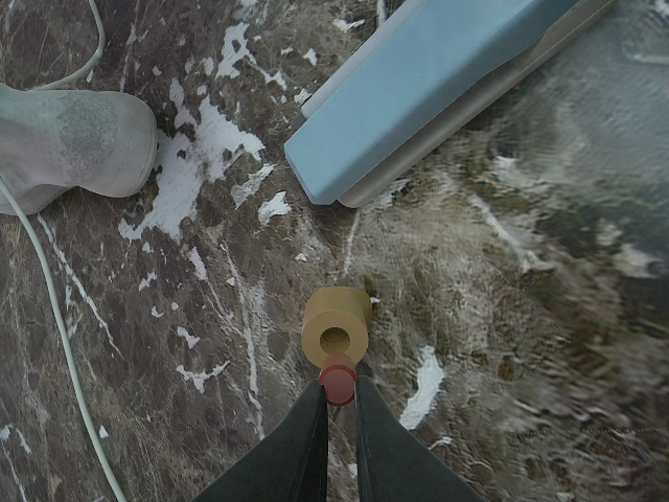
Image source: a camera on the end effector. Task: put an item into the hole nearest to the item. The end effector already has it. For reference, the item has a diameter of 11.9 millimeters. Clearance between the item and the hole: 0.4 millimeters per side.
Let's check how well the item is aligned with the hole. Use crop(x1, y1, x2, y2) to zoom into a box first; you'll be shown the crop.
crop(230, 290, 420, 480)
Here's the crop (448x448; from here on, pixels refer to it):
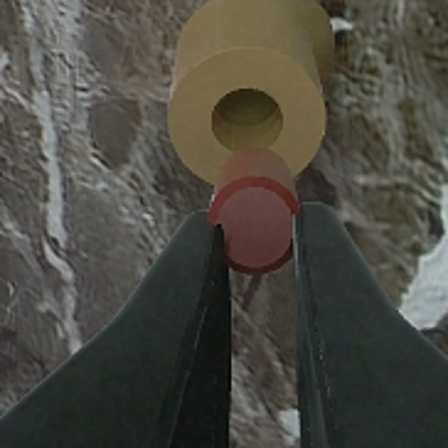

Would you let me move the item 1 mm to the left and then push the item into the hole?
No. Tilt the item's tail end 22° away from the viewer, pivoting on its leading end. Then make that move, and guide it straight in.
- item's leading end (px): [254, 184]
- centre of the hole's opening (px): [247, 121]
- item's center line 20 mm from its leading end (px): [254, 208]
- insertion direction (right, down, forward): [-0.02, -0.25, 0.97]
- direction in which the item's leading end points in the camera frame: [0.01, 0.12, 0.99]
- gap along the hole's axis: 22 mm
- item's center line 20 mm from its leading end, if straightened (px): [259, 262]
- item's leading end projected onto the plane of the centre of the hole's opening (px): [251, 120]
